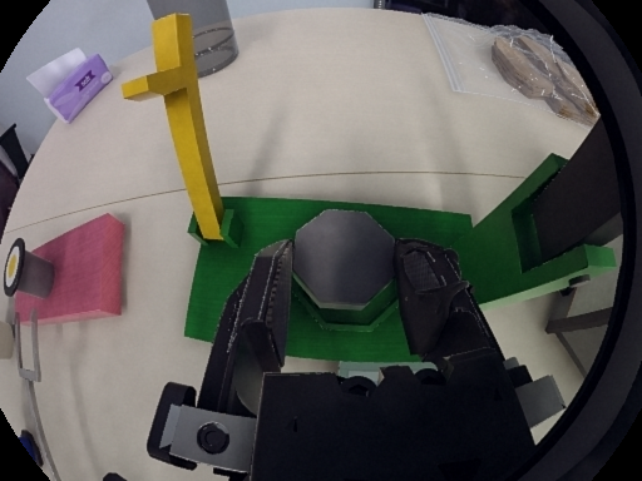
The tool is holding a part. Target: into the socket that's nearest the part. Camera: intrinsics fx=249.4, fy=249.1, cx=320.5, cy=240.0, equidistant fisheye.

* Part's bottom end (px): (342, 263)
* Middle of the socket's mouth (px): (350, 274)
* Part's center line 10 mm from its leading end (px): (344, 254)
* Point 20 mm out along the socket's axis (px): (355, 262)
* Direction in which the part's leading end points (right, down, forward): [-0.01, 0.45, 0.90]

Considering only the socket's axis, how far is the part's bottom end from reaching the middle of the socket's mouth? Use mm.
Unclear when looking along the axis: about 0 to 7 mm. A look from the side would help.
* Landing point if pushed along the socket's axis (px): (342, 265)

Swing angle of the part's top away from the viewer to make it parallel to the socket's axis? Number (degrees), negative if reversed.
-5

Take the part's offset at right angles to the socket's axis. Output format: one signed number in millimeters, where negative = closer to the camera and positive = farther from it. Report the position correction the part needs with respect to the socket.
-3.0
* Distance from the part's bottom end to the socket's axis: 5.9 mm
